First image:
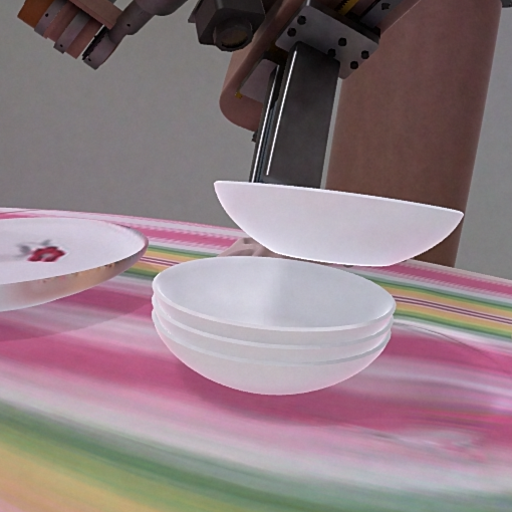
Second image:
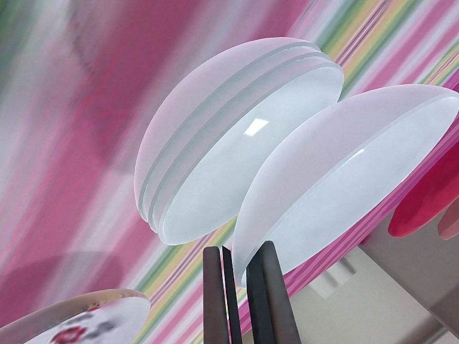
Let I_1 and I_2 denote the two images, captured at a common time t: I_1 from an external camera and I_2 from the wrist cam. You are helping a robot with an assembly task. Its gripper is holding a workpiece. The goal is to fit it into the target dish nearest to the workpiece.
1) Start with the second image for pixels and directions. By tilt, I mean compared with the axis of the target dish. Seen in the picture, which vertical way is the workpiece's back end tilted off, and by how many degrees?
Down, 3°
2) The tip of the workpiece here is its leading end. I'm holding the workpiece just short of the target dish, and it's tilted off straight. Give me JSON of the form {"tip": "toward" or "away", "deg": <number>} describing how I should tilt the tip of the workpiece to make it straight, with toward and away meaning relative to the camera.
{"tip": "toward", "deg": 4}
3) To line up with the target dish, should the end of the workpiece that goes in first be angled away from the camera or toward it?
toward
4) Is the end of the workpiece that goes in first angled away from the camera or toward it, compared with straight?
away
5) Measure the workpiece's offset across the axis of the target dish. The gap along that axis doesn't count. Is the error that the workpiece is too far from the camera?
No
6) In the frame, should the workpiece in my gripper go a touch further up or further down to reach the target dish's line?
down
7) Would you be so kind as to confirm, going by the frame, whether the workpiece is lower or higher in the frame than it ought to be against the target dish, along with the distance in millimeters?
Higher, 13 mm
